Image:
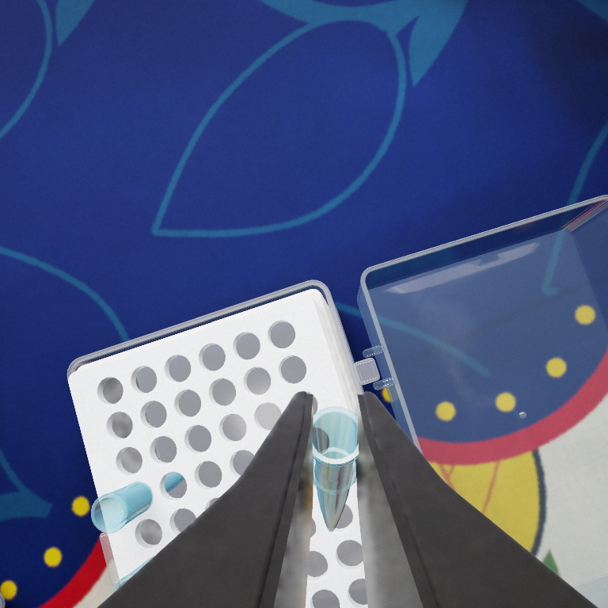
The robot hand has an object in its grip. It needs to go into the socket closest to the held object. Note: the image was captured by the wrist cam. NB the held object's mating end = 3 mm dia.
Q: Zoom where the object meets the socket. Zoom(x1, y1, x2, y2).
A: zoom(280, 468, 420, 608)
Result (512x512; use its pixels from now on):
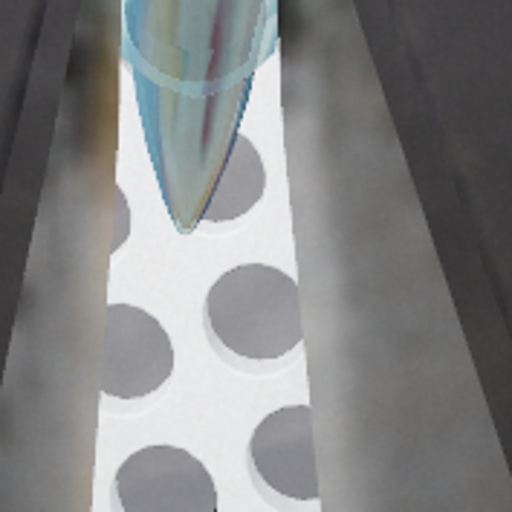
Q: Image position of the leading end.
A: (185, 224)
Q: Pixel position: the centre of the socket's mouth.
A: (213, 180)
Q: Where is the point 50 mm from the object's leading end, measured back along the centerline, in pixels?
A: (195, 21)
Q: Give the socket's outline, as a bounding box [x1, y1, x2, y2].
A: [160, 126, 265, 234]
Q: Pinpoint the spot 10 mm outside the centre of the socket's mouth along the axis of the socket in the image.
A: (203, 213)
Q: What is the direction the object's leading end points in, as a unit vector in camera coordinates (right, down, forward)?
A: [0.03, 0.52, 0.85]
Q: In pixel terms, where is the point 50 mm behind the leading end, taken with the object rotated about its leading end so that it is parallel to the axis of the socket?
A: (103, 485)
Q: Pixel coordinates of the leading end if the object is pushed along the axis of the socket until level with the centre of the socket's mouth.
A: (195, 192)
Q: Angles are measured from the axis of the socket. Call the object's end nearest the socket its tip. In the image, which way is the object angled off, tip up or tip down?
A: Tip down
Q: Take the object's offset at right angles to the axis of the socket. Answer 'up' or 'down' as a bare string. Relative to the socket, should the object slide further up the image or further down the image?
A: up
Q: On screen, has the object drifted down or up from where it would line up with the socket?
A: Down
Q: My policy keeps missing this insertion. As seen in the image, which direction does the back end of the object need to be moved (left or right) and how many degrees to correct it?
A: Left, 5 degrees
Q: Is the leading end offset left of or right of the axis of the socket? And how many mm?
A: Left, 1.3 mm
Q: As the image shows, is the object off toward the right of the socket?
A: No
